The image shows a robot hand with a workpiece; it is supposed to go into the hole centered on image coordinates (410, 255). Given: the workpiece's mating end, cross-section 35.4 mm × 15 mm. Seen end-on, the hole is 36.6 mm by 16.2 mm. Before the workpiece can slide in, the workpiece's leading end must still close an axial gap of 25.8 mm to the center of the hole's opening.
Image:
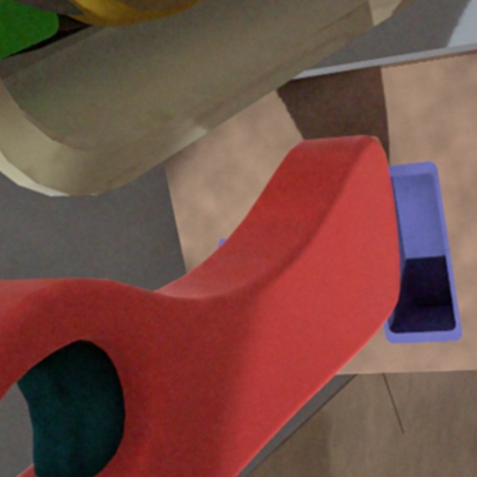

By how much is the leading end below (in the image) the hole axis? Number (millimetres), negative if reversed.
-14.8

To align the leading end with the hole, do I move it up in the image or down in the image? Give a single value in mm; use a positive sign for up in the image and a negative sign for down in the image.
-14.8

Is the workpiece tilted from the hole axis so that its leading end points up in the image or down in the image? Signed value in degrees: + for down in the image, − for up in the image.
0

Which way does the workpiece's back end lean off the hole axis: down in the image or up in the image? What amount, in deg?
0°

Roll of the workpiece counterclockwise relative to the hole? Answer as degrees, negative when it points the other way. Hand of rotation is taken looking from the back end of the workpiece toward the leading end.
-3

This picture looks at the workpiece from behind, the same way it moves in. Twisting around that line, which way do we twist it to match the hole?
Counterclockwise.

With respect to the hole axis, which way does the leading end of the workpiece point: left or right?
Left

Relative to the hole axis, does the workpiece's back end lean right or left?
Right
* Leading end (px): x=362, y=216
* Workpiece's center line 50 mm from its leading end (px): x=263, y=293
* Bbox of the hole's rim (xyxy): [364, 171, 457, 333]
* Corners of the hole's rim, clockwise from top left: x=364, y=179, x=433, y=171, x=457, y=330, x=389, y=333
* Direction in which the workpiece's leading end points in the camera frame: [0.34, -0.28, 0.90]
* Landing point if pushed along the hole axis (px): x=400, y=190
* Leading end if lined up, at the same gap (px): x=374, y=288
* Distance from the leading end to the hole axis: 15.0 mm
